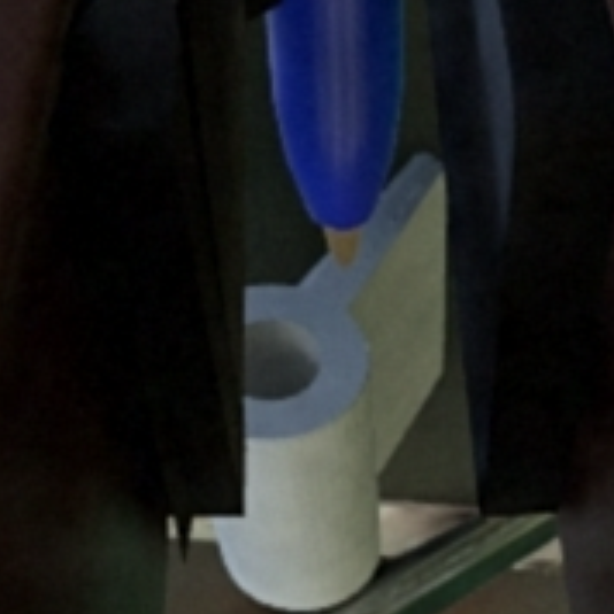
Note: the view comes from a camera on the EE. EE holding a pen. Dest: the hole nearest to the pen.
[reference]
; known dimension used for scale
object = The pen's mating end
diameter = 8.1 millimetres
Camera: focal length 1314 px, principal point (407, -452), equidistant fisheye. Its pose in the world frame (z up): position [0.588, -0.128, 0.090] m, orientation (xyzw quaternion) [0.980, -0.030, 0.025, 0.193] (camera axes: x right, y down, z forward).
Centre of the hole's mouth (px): (270, 359)
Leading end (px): (345, 270)
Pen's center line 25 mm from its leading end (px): (334, 31)
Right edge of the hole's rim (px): (322, 354)
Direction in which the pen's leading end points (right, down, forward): [0.00, 0.93, 0.38]
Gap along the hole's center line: 20.2 mm
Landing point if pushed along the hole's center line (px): (354, 404)
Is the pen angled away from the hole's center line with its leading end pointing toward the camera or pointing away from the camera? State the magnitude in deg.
Away, 0.1°
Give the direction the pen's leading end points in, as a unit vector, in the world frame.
[-0.05, -1.00, 0.00]
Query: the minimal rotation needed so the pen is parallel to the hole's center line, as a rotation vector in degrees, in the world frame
[0, 0, 1]
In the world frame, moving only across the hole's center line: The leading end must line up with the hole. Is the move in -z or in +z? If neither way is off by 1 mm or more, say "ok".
-z
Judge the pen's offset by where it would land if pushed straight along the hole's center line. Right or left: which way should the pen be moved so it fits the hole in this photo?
left
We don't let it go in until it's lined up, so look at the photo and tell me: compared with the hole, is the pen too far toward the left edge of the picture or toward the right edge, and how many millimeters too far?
Toward the right edge, 6.6 mm
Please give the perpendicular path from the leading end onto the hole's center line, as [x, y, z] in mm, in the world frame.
[-7.1, 0.3, -5.0]
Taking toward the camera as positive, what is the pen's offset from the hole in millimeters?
5.6 mm
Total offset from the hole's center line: 8.7 mm
